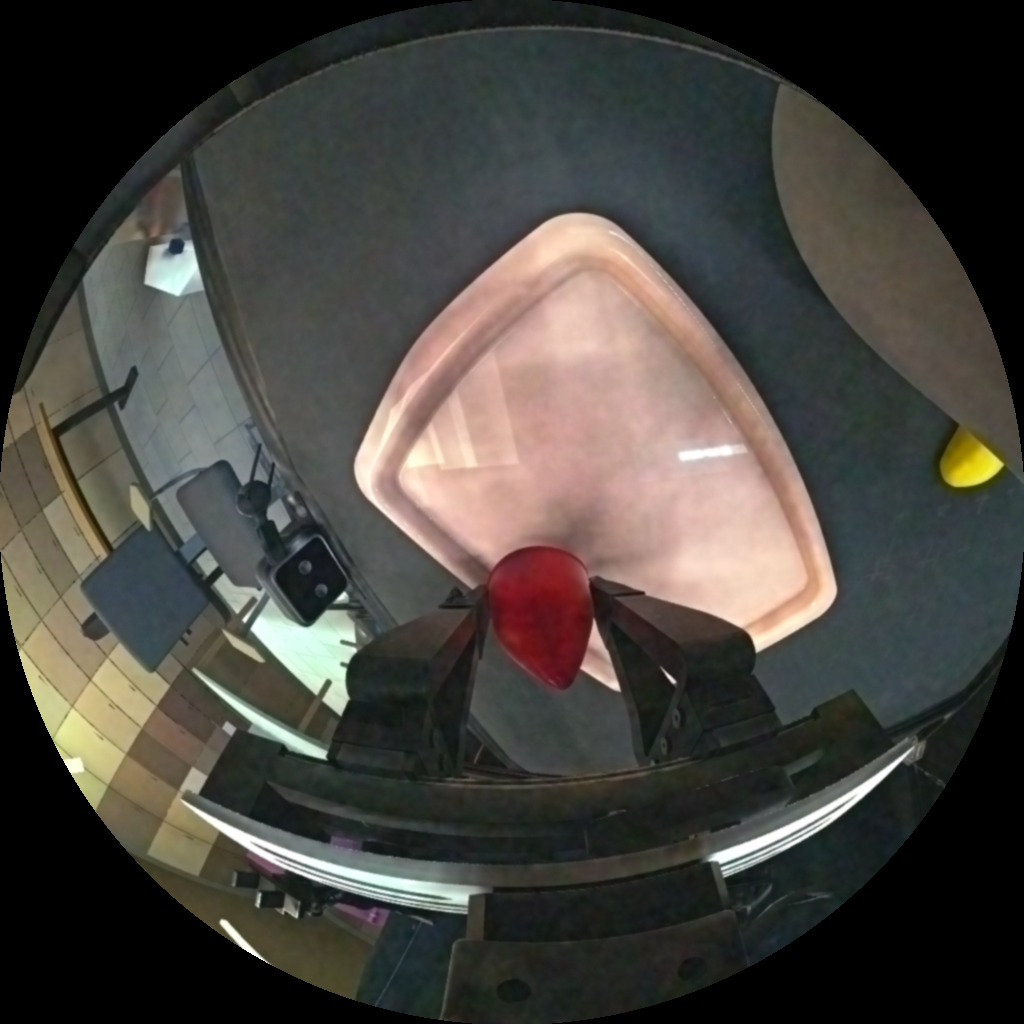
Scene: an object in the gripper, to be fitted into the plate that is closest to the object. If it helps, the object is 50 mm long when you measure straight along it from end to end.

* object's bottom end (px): (539, 583)
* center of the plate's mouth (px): (624, 554)
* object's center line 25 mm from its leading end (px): (545, 631)
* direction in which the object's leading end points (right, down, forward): [-0.02, -0.55, 0.83]
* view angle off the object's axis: 45°
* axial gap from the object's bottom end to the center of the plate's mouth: 11.8 mm
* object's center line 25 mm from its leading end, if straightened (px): (527, 631)
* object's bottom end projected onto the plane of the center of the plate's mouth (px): (544, 564)
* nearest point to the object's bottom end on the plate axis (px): (625, 573)
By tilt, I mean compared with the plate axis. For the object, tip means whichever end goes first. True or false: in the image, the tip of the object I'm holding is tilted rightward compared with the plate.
False
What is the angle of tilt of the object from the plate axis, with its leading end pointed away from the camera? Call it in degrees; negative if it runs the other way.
+1
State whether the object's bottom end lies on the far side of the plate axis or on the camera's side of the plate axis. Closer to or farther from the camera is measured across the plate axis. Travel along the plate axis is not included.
far side
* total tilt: 14°
